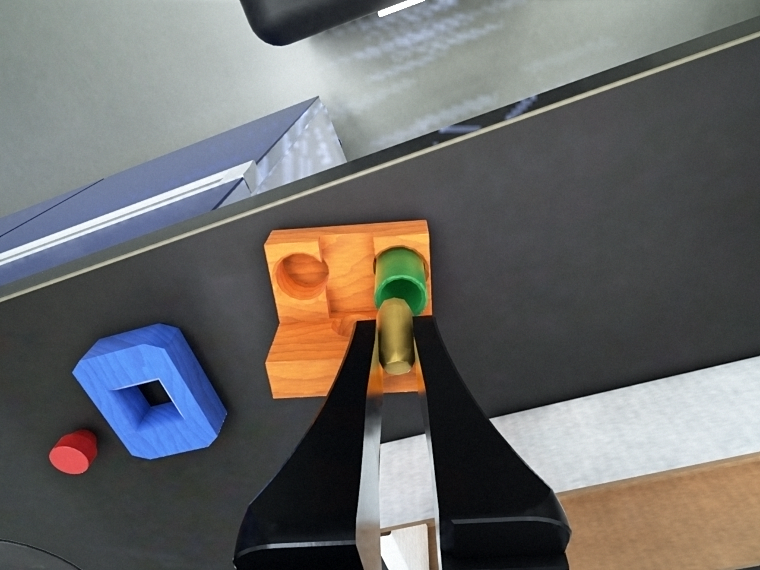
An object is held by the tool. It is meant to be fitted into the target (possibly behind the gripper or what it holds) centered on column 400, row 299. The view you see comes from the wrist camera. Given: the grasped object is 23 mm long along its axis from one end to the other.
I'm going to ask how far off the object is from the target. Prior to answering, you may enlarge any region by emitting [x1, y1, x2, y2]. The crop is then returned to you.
[350, 230, 510, 390]
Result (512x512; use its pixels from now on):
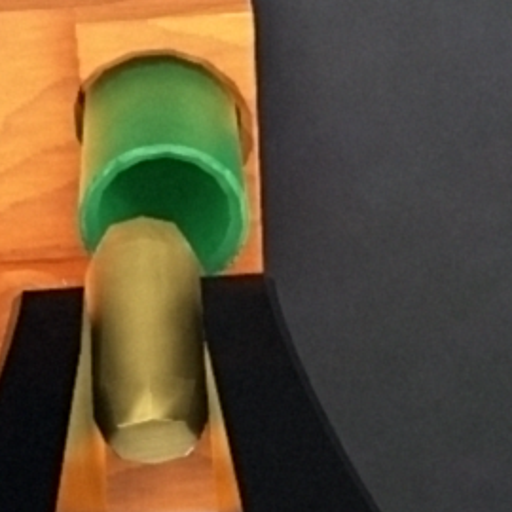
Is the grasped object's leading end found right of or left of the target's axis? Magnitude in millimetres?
left, 2.2 mm
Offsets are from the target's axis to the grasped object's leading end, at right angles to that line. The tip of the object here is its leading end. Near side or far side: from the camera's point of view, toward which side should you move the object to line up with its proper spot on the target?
Far side
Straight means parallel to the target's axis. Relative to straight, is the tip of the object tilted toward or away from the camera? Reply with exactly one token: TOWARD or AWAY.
TOWARD
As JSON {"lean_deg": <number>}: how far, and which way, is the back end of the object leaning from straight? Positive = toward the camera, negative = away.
{"lean_deg": -24.3}
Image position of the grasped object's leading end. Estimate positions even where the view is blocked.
(142, 240)
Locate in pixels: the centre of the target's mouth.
(163, 222)
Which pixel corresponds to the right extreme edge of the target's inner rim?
(237, 220)
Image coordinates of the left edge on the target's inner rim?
(90, 224)
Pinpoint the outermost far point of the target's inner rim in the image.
(165, 285)
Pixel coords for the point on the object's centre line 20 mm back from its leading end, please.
(151, 414)
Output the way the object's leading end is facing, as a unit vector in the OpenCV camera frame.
[-0.02, -0.79, 0.61]
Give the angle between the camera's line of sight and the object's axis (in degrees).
54.4°
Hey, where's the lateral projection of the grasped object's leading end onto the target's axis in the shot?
(164, 253)
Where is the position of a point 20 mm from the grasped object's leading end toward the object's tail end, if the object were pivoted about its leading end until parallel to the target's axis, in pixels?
(144, 352)
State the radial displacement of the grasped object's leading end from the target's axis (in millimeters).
2.7 mm
